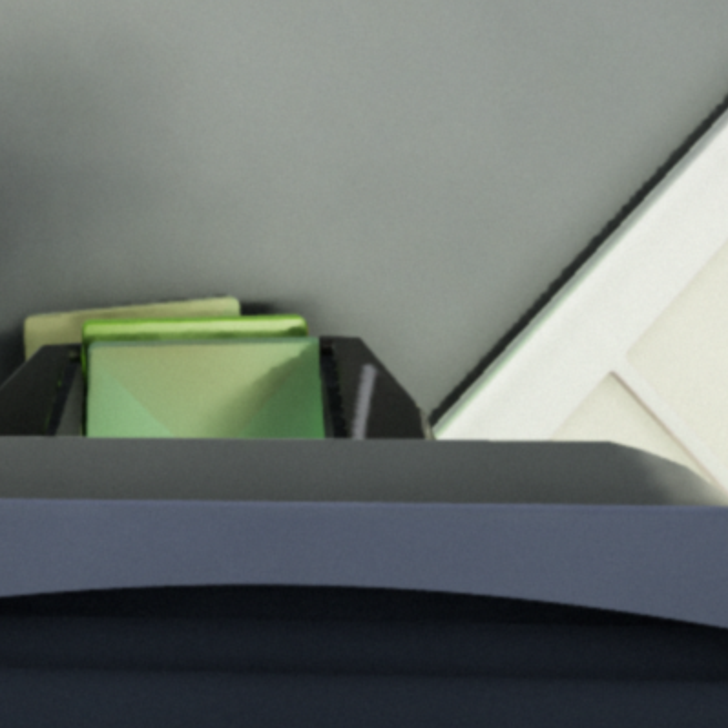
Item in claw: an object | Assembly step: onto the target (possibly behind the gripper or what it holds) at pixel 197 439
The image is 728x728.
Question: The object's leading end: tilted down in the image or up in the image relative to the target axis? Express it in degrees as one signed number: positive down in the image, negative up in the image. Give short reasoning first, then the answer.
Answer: Leading end at [204, 459]
10 mm back along its center line: [217, 491]
If it were straight, that would be at [213, 481]
The difference has a component of 10.1 px down in the image
At about 10.23 px/mm, that's 10.1 / 10.23 = 1.0 mm
Its rear end leans asin(1.0 / 10) = 6° that way, so its leading end points up in the image
=> -6
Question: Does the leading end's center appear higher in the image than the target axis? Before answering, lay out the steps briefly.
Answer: Leading end at [204, 459], target at [197, 439]
Gap along the axis ≈ 2.9 mm
Pushed straight on, it lands at [201, 453]
Its miss has a component of 13.4 px down in the image
Scale that way ≈ 9.19 px/mm
Offset = 13.4 / 9.19 = 1.5 mm
=> no
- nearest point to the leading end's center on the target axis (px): [199, 445]
